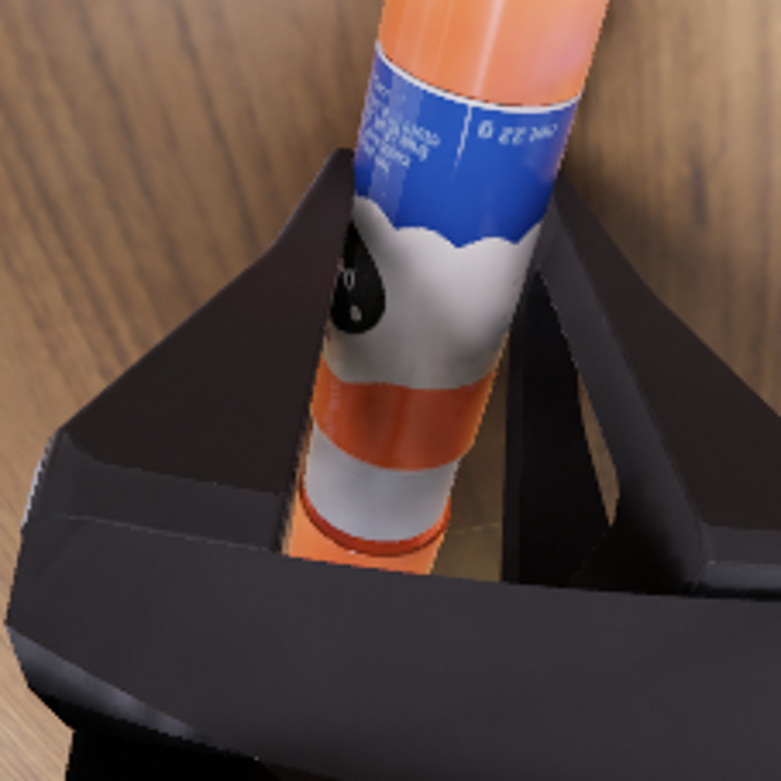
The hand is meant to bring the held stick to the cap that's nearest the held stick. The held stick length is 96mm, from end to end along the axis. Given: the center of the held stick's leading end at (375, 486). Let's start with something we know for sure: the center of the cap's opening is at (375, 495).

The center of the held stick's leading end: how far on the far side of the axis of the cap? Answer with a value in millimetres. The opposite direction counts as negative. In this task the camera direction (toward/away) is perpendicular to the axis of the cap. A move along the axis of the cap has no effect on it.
-4
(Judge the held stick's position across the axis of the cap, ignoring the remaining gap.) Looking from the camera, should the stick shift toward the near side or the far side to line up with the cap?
Far side
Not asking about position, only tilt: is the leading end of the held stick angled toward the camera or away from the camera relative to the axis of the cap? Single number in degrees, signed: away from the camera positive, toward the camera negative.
-2
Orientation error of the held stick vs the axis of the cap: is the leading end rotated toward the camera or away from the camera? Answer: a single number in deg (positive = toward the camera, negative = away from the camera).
+2
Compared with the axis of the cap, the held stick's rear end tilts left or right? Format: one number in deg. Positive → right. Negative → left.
-1
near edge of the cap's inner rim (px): (361, 550)
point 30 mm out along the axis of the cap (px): (407, 375)
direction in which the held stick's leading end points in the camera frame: [-0.22, 0.85, 0.48]
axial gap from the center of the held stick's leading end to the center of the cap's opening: 7 mm
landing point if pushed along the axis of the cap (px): (368, 513)
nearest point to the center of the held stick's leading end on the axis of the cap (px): (382, 469)
